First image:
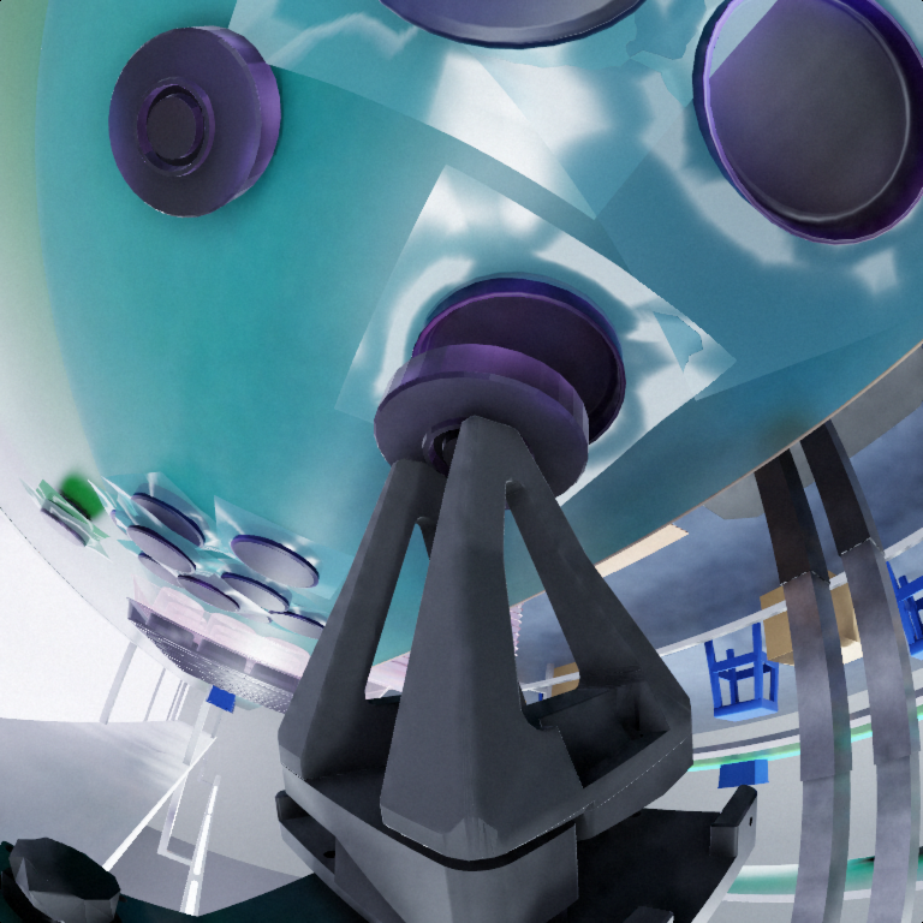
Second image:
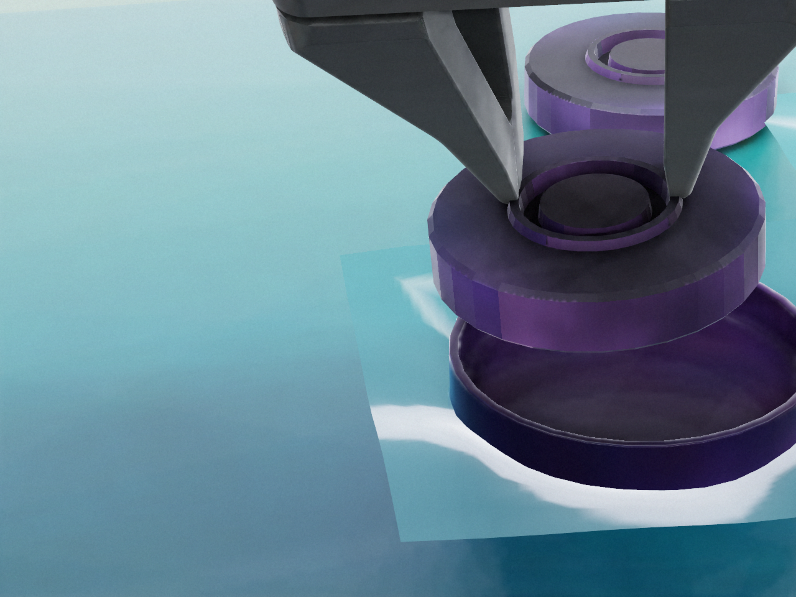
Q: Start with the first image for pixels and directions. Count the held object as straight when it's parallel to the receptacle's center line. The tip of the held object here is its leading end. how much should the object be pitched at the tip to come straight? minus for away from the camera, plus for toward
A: -4.7°
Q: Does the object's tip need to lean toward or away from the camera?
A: It needs to lean away from the camera.
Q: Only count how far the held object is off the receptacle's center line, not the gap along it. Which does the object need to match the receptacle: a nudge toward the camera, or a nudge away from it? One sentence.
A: It needs a nudge toward the camera.
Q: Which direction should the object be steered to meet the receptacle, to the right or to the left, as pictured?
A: It should be steered to the right.
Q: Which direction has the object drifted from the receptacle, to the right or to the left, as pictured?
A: It has drifted to the left.
